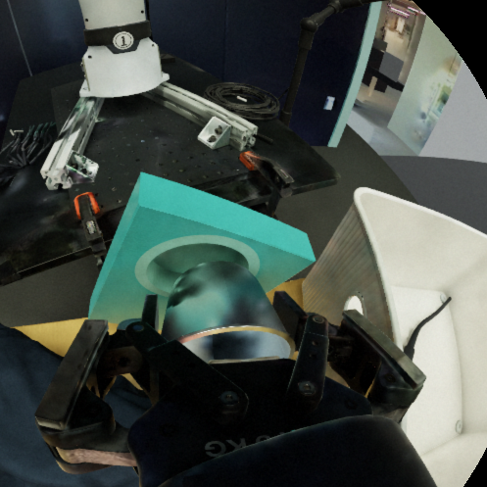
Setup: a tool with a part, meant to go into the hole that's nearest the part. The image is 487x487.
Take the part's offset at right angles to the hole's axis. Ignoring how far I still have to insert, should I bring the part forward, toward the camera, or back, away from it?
I should bring it forward.

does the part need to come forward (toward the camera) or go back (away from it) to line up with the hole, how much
forward, 11.8 mm

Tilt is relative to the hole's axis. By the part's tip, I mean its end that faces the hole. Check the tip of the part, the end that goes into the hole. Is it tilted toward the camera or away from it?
Away from it

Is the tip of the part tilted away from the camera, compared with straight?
Yes

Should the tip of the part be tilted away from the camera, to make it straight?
No

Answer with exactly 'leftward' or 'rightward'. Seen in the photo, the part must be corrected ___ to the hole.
leftward

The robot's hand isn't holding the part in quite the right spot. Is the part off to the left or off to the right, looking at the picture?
It's off to the right.

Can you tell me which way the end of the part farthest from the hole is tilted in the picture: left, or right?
Right

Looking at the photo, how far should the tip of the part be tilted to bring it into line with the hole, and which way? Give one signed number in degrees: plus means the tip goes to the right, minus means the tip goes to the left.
3°
